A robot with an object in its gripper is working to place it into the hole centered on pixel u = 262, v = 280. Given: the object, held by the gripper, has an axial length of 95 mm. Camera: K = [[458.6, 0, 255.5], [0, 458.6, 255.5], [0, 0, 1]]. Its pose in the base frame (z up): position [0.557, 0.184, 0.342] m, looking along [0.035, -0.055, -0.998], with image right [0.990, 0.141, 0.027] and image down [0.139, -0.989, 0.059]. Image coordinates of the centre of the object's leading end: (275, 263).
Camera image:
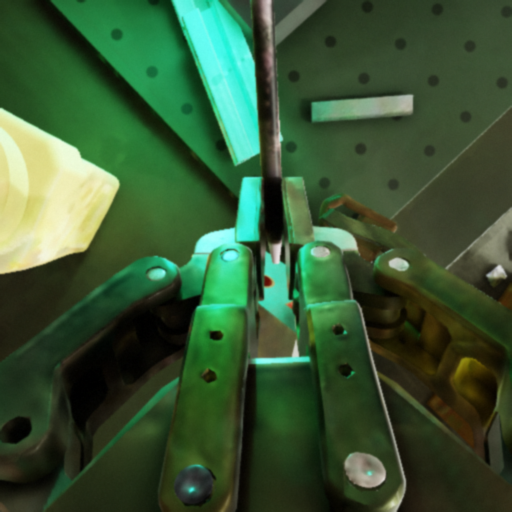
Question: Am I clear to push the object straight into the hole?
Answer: No. Tilt the object's tail end 12.3 deg to the right and 4.9 deg toward the viewer, pivoting on its leading end. Shift the object 3.8 mm to the left and 7.3 mm away from the viewer. Then guide it straight in.

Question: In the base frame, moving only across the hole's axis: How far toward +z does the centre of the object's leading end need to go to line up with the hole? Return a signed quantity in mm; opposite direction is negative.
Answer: -6.8

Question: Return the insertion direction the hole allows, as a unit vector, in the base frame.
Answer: [0.00, -0.90, -0.44]

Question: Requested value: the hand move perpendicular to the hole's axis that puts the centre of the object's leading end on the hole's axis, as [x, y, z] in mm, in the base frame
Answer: [-3.3, 3.3, -6.8]

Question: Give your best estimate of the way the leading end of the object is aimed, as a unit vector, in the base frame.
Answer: [0.21, -0.92, -0.34]

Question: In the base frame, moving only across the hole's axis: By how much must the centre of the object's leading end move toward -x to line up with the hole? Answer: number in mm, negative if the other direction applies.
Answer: 3.3

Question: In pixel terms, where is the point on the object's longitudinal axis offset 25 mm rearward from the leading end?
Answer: (272, 196)

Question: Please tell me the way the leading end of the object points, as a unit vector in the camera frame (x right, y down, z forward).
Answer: [0.06, 0.91, 0.40]

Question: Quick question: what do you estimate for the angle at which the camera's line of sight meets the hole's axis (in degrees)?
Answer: 57.7

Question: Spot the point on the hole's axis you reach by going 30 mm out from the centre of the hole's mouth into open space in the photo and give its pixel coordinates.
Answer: (274, 210)

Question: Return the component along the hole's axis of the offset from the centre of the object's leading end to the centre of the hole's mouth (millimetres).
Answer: 12.8

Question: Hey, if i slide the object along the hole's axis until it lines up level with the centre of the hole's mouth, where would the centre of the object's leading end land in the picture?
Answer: (270, 292)

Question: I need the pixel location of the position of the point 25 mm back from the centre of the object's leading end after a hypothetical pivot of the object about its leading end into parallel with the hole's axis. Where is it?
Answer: (287, 199)
